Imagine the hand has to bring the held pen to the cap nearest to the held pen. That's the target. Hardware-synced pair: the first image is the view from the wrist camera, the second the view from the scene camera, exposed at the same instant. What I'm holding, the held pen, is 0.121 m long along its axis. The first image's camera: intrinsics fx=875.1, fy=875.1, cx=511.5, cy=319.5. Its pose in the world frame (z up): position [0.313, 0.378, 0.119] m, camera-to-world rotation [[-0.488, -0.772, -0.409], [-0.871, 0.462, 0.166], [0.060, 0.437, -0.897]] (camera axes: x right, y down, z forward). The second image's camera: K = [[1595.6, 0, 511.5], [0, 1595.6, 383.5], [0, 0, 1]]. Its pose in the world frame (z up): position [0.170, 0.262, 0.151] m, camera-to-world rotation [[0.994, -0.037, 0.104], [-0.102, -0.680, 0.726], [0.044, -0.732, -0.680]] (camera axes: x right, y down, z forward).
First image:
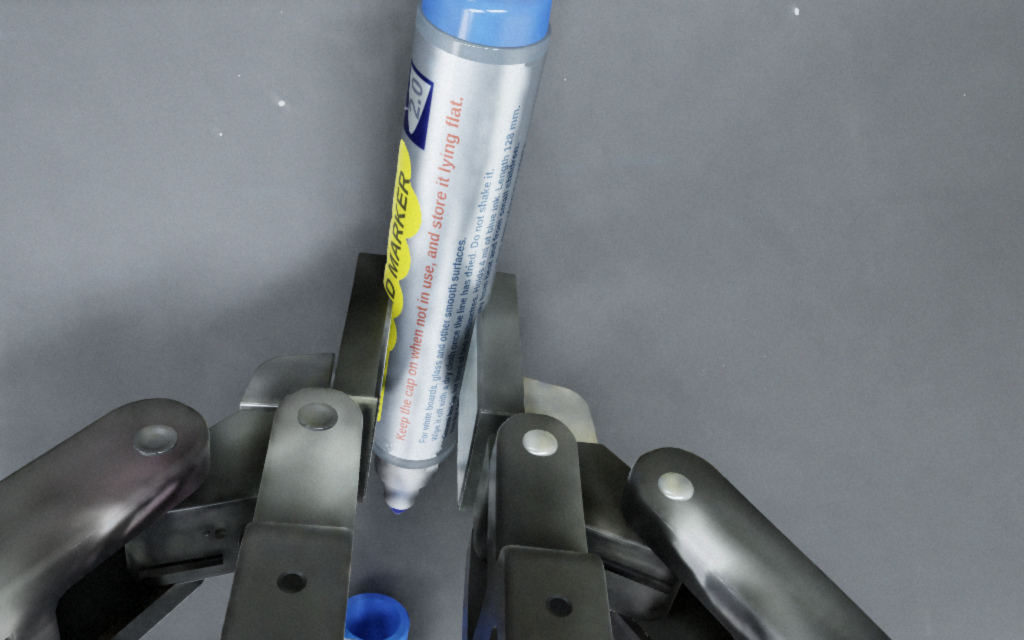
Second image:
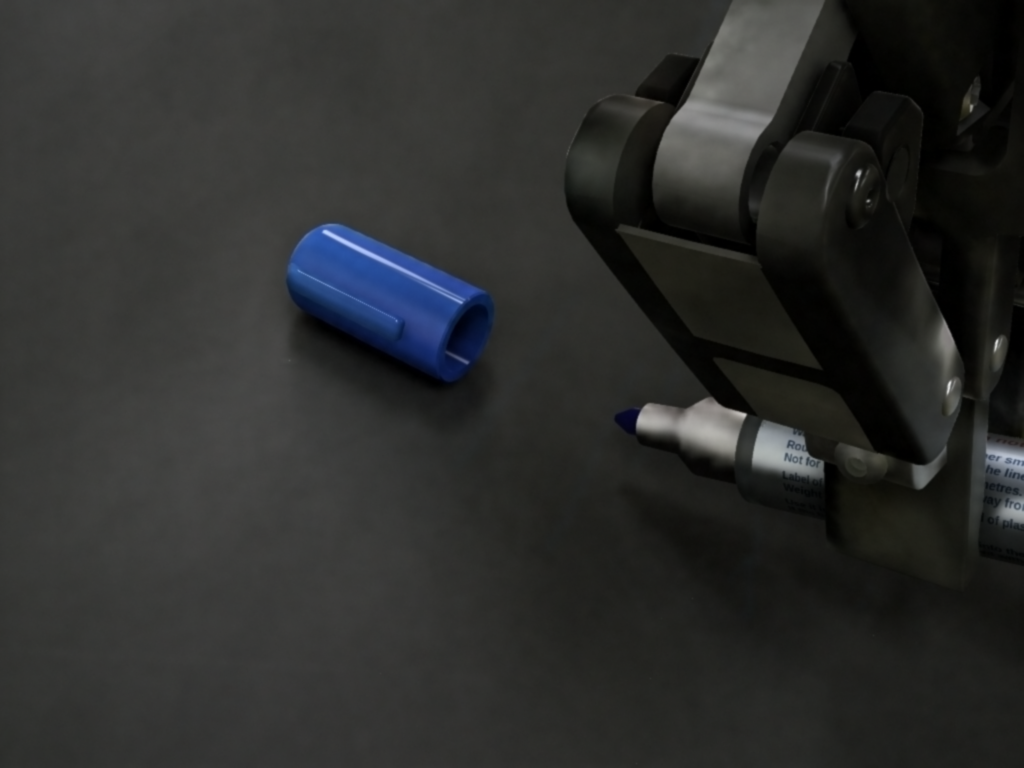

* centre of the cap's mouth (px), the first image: (372, 619)
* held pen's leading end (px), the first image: (397, 511)
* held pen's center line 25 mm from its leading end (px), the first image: (410, 440)
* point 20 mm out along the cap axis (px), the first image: (383, 552)
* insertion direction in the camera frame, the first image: [-0.19, 0.89, 0.42]
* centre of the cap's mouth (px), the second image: (466, 338)
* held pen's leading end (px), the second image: (615, 417)
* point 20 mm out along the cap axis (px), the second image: (561, 384)
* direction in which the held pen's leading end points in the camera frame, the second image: [-0.81, -0.16, 0.57]
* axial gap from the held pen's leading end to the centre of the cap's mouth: 31.9 mm
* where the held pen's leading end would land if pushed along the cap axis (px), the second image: (461, 342)
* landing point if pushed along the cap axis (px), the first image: (379, 620)
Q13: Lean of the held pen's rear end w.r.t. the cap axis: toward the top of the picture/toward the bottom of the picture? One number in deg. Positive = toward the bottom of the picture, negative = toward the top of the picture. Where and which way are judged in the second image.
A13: -12
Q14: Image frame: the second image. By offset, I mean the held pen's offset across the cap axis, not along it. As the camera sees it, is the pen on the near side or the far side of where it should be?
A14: the near side
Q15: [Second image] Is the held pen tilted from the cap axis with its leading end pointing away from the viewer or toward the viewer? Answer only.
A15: away
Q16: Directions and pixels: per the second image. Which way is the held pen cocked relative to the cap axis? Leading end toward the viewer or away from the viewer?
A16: away
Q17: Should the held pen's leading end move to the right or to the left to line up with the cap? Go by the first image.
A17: left
